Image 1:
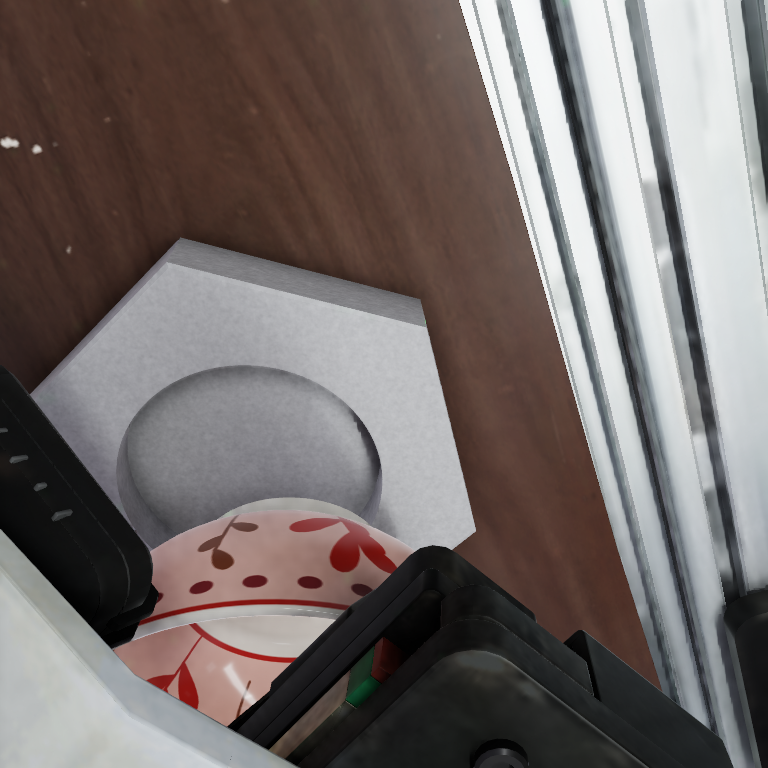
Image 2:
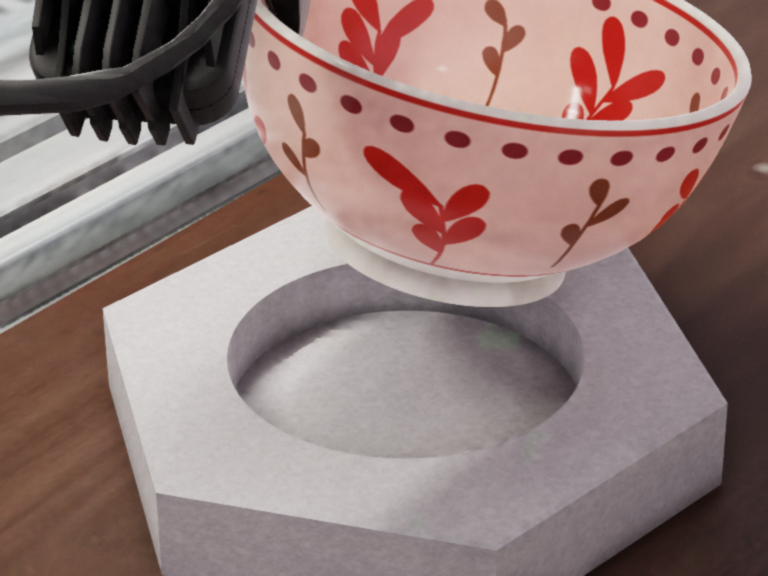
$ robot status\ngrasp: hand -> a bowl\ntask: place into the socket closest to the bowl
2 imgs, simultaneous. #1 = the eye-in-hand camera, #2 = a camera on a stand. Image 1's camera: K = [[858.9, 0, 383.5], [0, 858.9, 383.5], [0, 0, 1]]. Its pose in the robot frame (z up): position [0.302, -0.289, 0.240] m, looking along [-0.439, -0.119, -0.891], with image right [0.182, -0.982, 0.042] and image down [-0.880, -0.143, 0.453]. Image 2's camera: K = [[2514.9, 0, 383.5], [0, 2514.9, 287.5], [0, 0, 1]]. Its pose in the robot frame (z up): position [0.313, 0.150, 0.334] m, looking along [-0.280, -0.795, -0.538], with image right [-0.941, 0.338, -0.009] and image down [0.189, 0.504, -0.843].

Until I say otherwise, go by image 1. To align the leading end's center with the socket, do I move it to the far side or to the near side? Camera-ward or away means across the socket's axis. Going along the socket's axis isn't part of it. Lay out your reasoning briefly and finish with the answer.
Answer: Image 1: leading end at [292, 561], socket at [250, 484]
Image 2: leading end at [444, 247], socket at [405, 352]
Let g be the gap along the axis, d the offset away from image 1's camera, and s the offset to the right in image 1
s ≈ 15.1 mm
In image 1 it looks 20.5 mm out along the axis: 0.56 g + 0.83 d - 0.04 s = 20.5
In image 2 it looks 23.5 mm out along the axis: 0.83 g + 0.2 d + 0.52 s = 23.5
Solving: g = 15.2 mm, d = 15.2 mm
Answer: Near side
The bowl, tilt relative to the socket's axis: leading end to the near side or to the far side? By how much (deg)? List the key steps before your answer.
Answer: Leading end at [292, 561]
30 mm back along its center line: [287, 651]
If it were straight, that would be at [286, 634]
The difference has a component of 19.1 px to the far side
At about 2.85 px/mm, that's 19.1 / 2.85 = 6.7 mm
Its rear end leans asin(6.7 / 30) = 13° that way, so its leading end points to the near side
Answer: Near side, 13 degrees
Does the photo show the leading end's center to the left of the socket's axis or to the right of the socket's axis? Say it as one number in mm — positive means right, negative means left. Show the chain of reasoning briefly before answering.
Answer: Leading end at [292, 561], socket at [250, 484]
Gap along the axis ≈ 15.0 mm
Pushed straight in, it lands at [295, 530]
Its miss has a component of 49.9 px right
Scale that way ≈ 3.3 px/mm
Offset = 49.9 / 3.3 = 15.1 mm
Answer: 15.1
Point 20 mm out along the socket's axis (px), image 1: [243, 523]
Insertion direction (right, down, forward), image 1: [-0.04, -0.45, 0.89]
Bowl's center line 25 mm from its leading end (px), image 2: [467, 147]
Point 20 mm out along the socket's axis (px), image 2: [405, 275]
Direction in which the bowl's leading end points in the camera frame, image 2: [-0.19, 0.88, 0.44]
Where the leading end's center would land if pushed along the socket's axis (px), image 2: [444, 303]
